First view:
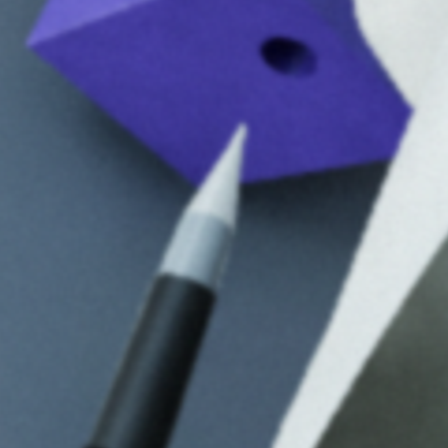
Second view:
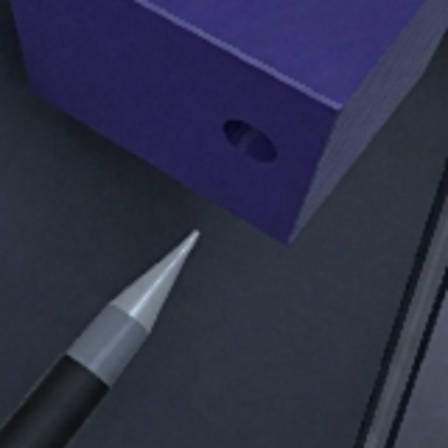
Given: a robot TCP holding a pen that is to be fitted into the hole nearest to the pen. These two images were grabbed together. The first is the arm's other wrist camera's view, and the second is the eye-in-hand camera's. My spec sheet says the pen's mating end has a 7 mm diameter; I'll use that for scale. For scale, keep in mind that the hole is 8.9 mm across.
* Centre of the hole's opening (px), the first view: [289, 57]
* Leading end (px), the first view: [243, 126]
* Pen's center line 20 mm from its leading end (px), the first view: [195, 259]
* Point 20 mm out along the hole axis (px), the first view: [247, 171]
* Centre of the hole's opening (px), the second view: [249, 141]
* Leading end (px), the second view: [197, 232]
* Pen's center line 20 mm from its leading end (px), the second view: [104, 348]
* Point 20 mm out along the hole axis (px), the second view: [163, 250]
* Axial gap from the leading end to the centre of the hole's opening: 17.2 mm
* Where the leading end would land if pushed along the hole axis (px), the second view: [275, 133]
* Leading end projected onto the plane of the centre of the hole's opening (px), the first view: [281, 27]

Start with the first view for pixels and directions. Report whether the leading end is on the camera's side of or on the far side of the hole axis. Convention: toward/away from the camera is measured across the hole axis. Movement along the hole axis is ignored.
Camera's side
